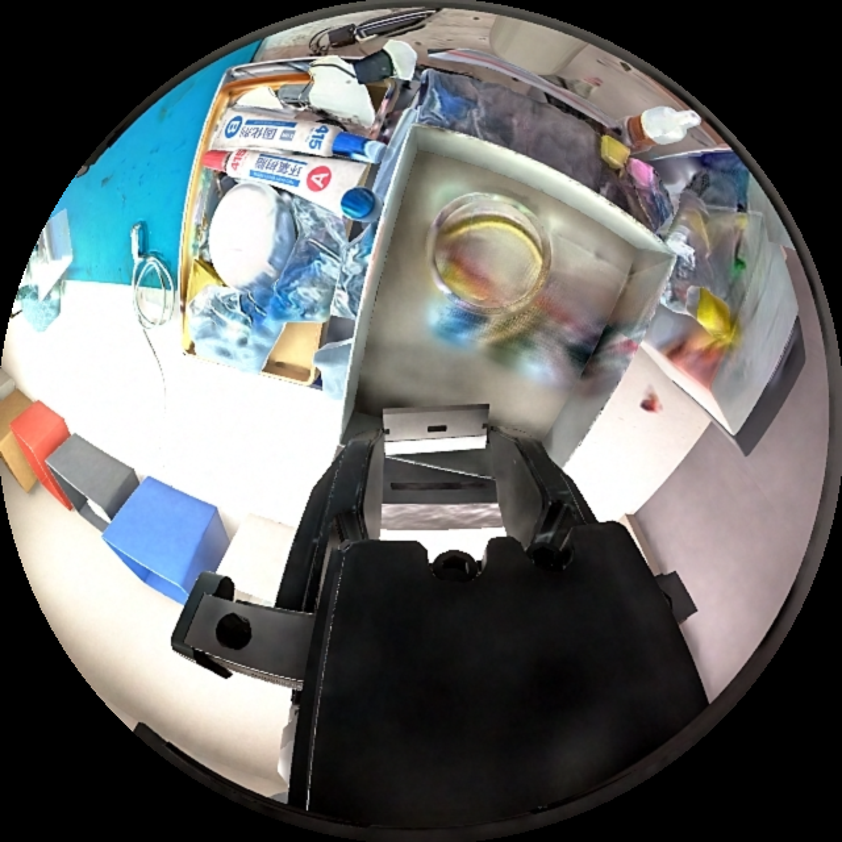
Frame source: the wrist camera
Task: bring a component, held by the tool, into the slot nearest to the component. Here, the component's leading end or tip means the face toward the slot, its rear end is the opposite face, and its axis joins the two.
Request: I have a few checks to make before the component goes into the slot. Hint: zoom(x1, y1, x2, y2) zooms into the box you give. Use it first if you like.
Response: zoom(320, 310, 530, 520)
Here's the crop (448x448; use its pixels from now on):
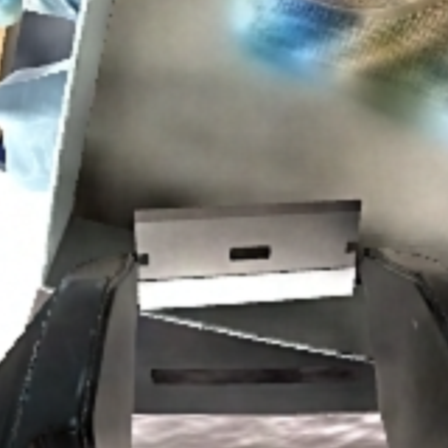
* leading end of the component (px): [248, 301]
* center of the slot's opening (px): [256, 376]
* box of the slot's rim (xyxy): [149, 365, 363, 384]
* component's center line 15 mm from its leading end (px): [250, 228]
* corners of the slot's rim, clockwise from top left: [151, 368], [359, 365], [363, 381], [149, 384]
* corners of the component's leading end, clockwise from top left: [140, 306], [350, 292], [351, 295], [140, 310]
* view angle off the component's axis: 55°
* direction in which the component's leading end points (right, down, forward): [0.00, 0.87, 0.49]
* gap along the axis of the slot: 17.8 mm
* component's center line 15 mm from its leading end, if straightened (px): [250, 232]
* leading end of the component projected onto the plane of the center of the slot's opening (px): [246, 369]
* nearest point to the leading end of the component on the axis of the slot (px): [260, 308]

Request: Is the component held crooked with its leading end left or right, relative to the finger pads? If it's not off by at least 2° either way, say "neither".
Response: neither

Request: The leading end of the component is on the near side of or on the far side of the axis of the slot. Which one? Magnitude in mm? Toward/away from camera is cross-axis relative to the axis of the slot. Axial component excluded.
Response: far side, 1.8 mm

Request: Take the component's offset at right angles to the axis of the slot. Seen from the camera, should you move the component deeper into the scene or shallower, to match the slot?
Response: Shallower

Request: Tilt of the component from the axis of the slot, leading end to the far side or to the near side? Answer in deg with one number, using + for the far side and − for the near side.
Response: -6

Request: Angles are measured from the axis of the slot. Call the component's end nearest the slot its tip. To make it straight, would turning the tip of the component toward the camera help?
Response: No

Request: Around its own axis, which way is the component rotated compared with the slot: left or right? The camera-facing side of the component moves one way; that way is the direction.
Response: right

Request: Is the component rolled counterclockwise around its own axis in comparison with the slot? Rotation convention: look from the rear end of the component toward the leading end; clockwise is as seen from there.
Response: yes

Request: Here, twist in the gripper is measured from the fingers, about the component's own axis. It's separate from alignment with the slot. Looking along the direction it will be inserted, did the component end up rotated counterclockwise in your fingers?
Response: Yes

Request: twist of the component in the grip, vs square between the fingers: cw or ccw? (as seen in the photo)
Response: ccw
